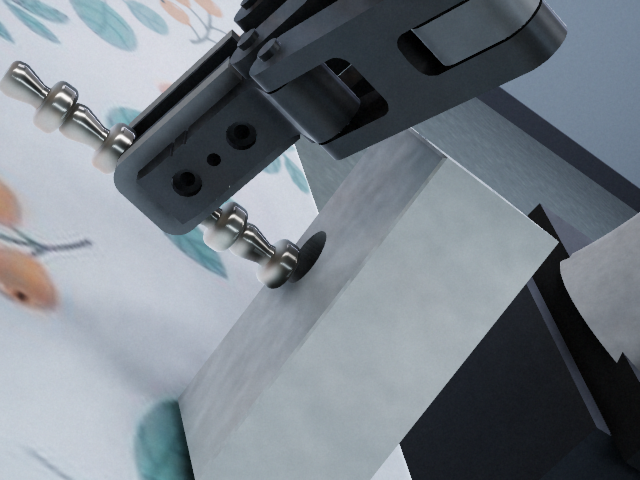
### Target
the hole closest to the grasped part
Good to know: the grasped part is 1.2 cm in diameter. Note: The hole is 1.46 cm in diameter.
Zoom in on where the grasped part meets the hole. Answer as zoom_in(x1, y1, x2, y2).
zoom_in(180, 190, 370, 380)
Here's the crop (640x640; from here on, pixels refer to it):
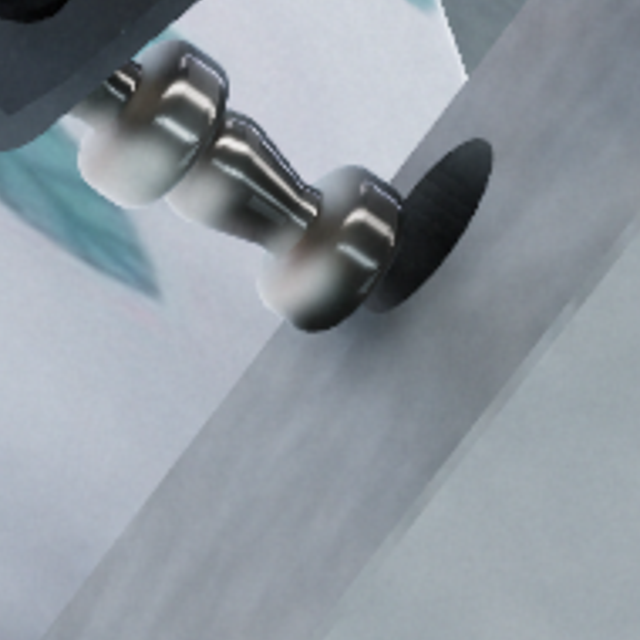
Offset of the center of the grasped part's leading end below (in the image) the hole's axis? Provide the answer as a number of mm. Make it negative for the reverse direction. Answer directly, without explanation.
5.1
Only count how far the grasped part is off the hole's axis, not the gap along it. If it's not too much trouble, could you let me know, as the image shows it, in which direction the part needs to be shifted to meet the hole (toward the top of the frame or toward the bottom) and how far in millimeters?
Toward the top of the frame, 5.1 mm
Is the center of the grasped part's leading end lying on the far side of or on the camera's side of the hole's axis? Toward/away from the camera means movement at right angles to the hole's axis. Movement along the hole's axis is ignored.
far side
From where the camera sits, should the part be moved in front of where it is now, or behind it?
in front
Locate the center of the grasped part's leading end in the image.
(363, 270)
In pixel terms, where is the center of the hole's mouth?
(426, 225)
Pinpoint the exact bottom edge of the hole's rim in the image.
(367, 311)
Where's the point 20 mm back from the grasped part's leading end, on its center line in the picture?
(136, 112)
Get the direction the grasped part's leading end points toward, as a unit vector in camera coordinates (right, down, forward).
[0.77, 0.55, 0.32]
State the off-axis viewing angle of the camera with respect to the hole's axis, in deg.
71°
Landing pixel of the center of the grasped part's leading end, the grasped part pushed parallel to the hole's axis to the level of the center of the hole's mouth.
(379, 281)
